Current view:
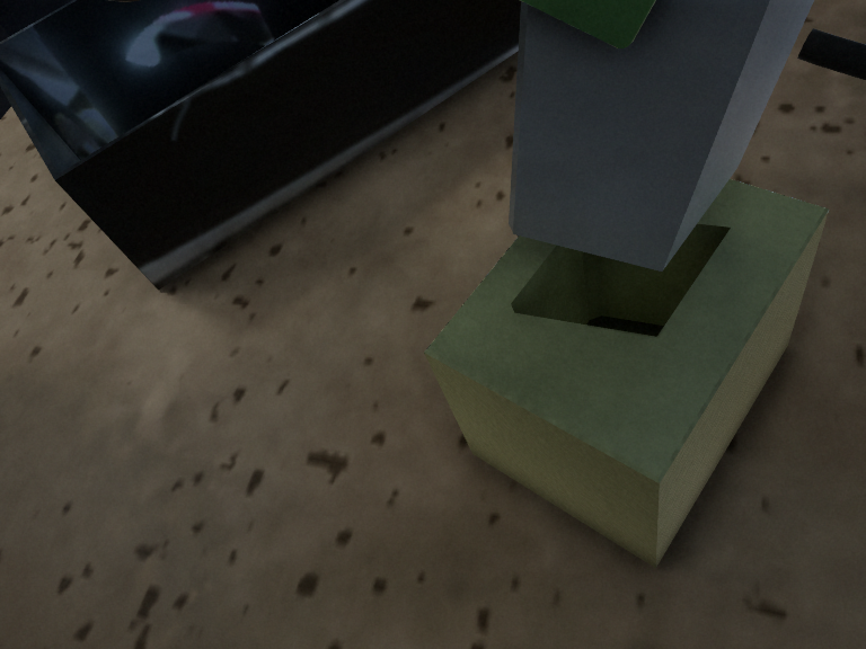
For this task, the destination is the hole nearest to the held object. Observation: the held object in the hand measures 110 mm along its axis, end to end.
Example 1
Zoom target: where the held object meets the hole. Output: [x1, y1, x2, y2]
[270, 0, 760, 490]
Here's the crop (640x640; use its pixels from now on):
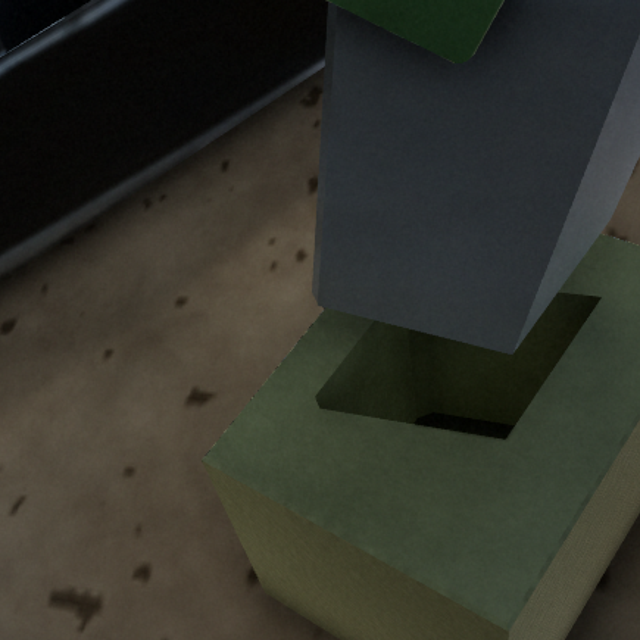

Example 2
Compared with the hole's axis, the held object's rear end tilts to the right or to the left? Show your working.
Lower end at x=460, y=258
30 mm back along its center line: x=507, y=84
If it were straight, that would be at x=454, y=76
The difference has a component of 53.0 px to the right
At about 9.25 px/mm, that's 53.0 / 9.25 = 5.7 mm
Its rear end leans asin(5.7 / 30) = 11° that way, so its lower end points to the left
=> right

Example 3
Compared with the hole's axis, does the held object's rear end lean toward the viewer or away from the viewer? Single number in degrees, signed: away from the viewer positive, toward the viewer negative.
-4

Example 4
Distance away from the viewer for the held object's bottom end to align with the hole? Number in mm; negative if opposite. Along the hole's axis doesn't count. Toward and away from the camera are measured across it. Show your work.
Lower end at x=460, y=258, hole at x=454, y=350
Gap along the axis ≈ 16.6 mm
Pushed straight in, it lands at x=463, y=332
Its miss has a component of 17.3 px away from the viewer
Scale that way ≈ 5.1 px/mm
Offset = 17.3 / 5.1 = 3.4 mm
=> -3.4

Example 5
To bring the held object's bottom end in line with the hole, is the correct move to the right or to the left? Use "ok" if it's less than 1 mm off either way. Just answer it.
left

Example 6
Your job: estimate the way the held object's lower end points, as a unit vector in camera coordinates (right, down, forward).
[0.06, 0.50, 0.87]
